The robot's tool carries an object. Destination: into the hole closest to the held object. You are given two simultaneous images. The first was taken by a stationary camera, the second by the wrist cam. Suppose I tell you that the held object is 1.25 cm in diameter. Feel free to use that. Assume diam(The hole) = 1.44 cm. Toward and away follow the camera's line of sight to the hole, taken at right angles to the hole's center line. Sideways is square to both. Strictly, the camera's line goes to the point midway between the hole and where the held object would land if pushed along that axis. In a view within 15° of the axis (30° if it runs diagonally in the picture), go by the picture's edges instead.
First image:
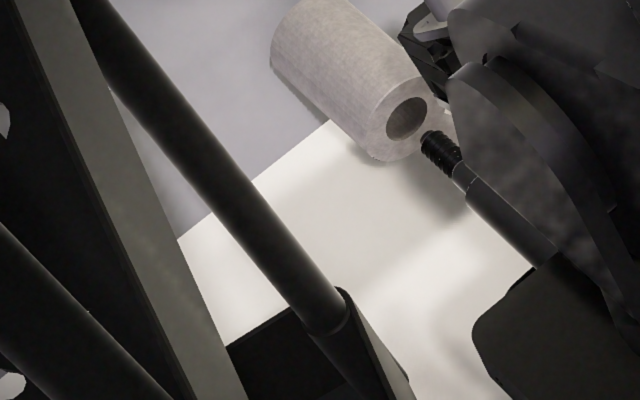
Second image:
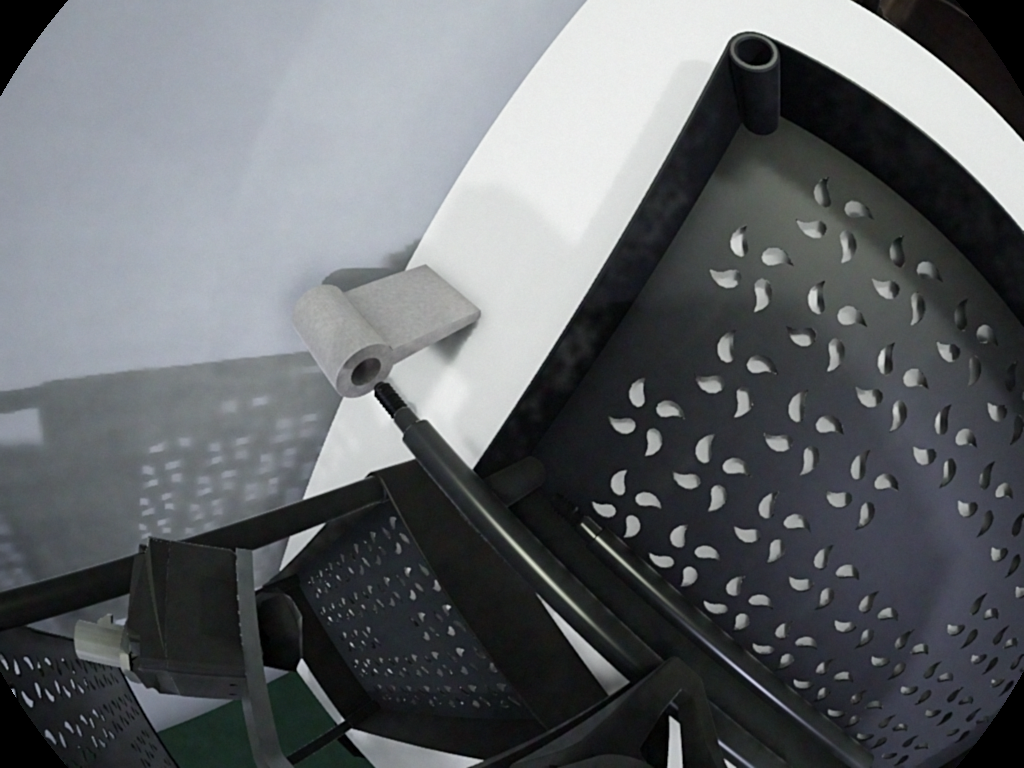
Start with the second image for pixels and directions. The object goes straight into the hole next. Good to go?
Yes. It's lined up and straight, so slide it straight in.
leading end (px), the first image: (427, 137)
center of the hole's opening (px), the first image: (406, 119)
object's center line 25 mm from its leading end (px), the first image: (482, 188)
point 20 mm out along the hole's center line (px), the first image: (450, 158)
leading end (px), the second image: (379, 386)
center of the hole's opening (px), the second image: (366, 372)
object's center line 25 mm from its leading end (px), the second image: (415, 430)
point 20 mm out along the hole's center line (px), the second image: (392, 404)
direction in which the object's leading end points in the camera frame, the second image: [-0.67, -0.65, 0.36]
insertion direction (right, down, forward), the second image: [-0.68, -0.64, 0.36]
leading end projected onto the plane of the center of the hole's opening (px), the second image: (367, 371)
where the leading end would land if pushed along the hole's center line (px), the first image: (407, 120)
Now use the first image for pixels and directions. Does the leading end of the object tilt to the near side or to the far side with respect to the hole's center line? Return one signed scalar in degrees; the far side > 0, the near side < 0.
0
